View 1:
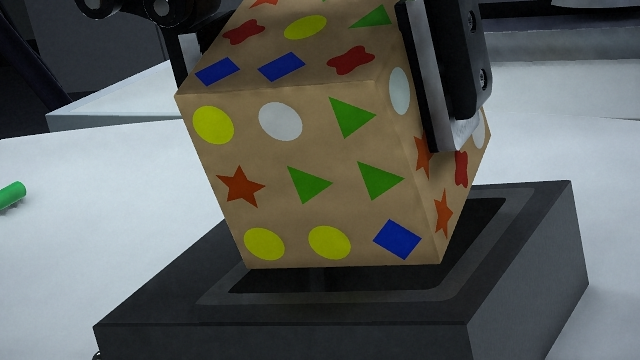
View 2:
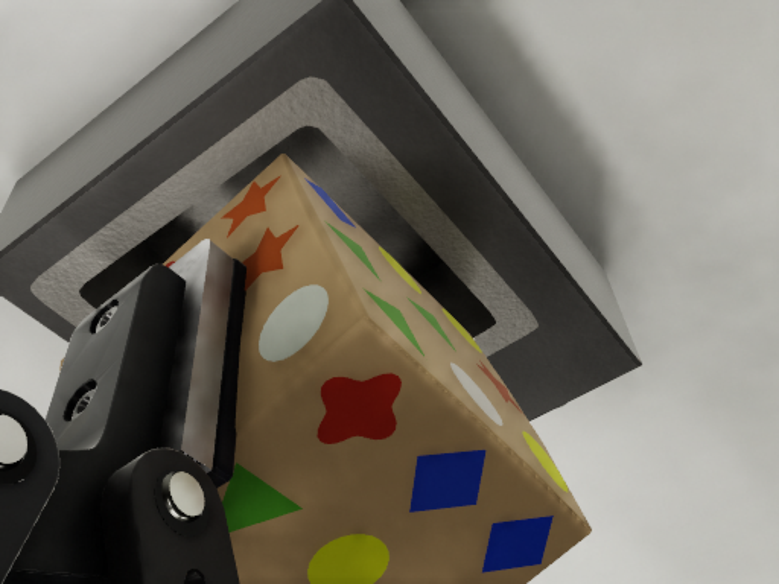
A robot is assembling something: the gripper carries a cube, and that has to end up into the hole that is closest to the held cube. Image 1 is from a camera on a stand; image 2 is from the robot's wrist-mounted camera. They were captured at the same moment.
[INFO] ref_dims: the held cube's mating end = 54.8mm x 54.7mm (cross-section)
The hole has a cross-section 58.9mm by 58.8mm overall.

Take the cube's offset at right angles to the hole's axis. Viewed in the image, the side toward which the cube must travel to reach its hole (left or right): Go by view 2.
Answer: Right
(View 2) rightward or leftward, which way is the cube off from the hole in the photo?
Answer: leftward
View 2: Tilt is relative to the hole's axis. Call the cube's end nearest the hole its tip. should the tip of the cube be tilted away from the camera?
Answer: no
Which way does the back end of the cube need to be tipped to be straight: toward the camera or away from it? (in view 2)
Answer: The back end needs to be tipped away from the camera.
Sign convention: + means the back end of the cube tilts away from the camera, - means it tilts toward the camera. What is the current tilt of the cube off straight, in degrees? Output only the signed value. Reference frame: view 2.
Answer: -12
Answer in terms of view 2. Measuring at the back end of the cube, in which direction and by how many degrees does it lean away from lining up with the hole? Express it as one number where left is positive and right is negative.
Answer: -11°
